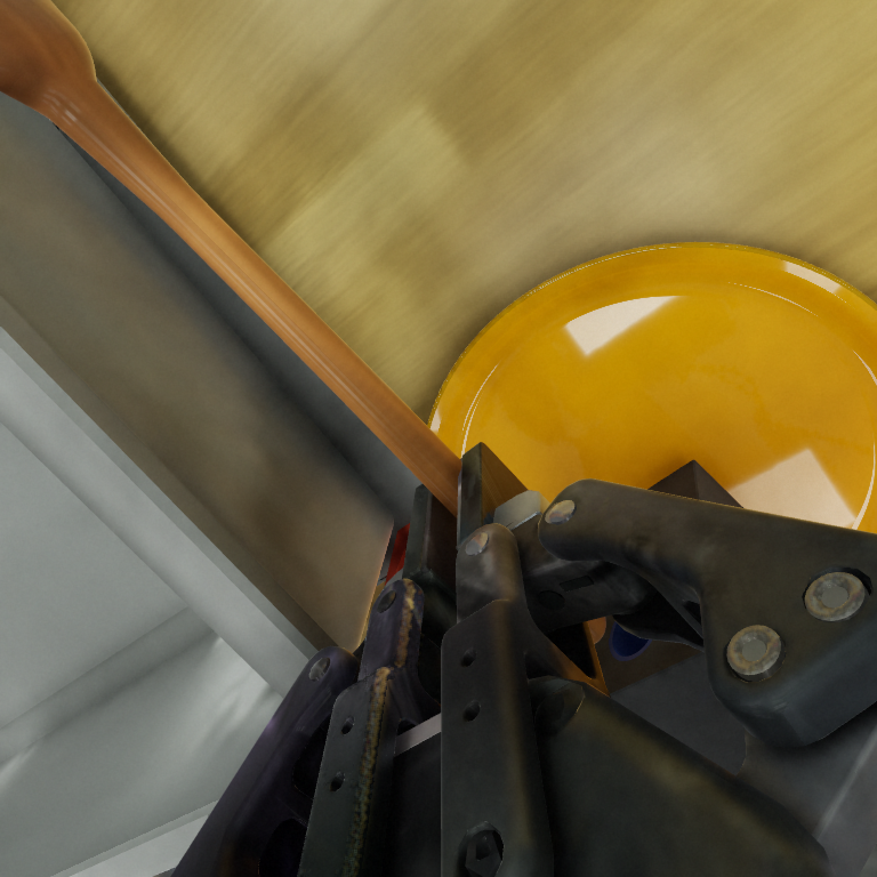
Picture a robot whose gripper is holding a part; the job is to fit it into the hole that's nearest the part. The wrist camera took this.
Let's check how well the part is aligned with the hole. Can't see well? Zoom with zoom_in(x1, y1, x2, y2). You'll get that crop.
zoom_in(520, 530, 750, 760)
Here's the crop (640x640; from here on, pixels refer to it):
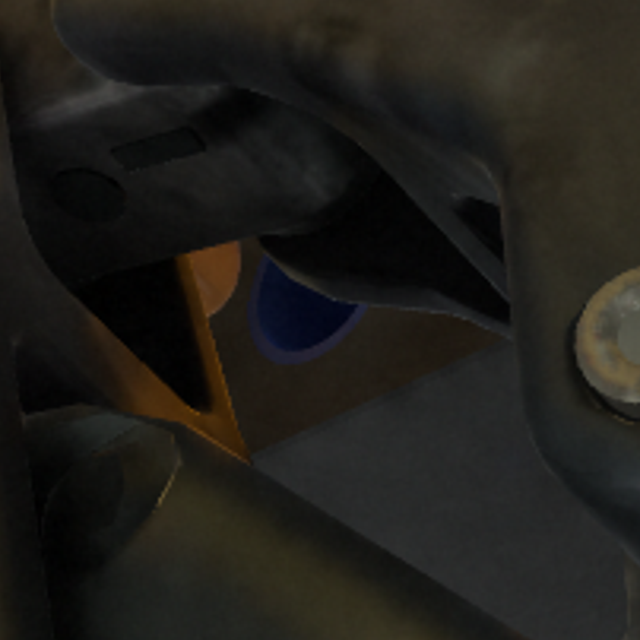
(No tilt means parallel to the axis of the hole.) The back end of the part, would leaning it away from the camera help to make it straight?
Yes
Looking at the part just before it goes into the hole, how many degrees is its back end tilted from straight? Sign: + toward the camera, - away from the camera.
+10°
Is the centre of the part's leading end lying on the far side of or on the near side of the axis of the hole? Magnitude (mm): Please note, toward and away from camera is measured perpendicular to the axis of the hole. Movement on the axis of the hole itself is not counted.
11.3 mm to the near side
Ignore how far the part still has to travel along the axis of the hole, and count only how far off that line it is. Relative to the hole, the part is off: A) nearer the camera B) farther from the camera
A
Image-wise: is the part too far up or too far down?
Too far down
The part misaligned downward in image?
Yes
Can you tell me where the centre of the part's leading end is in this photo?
[215, 284]
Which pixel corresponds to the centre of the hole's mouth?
[315, 274]
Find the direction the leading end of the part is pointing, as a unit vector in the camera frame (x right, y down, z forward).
[0.65, 0.68, 0.34]
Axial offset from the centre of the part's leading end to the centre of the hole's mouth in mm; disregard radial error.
14.6 mm
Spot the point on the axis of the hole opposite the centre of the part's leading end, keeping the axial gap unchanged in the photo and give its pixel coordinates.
[220, 188]
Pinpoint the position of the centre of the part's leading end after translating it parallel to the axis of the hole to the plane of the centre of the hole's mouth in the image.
[317, 373]
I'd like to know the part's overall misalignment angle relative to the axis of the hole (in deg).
10
